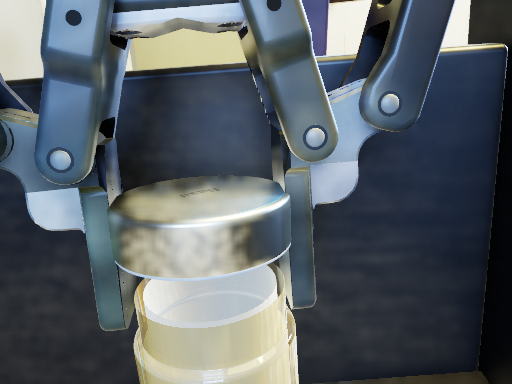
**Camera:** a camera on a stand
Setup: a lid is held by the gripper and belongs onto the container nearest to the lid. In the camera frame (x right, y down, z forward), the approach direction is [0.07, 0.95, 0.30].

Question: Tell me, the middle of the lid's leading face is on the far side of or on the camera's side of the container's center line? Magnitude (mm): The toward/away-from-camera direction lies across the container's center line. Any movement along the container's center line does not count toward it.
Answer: 0.4 mm to the camera's side

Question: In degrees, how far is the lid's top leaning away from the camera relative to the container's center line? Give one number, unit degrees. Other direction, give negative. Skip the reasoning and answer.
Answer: 3

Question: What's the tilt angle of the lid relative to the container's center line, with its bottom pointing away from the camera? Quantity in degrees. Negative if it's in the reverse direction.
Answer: -3

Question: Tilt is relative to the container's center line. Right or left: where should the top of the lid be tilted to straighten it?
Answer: left

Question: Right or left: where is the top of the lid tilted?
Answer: right

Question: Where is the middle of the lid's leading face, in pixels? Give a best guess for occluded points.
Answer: (204, 243)

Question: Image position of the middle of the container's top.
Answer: (214, 321)

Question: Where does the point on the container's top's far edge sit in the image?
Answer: (210, 283)

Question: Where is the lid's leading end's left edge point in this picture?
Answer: (114, 252)

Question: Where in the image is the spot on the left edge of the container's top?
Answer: (134, 333)

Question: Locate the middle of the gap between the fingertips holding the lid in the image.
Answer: (212, 308)

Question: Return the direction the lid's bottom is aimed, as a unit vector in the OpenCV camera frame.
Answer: [0.05, 0.97, 0.24]

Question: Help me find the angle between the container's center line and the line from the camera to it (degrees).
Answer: 57

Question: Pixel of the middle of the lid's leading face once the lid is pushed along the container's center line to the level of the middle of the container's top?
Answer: (213, 322)

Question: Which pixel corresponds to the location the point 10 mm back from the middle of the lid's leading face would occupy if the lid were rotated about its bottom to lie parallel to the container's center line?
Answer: (199, 206)

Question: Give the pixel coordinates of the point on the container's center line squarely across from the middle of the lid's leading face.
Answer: (205, 242)
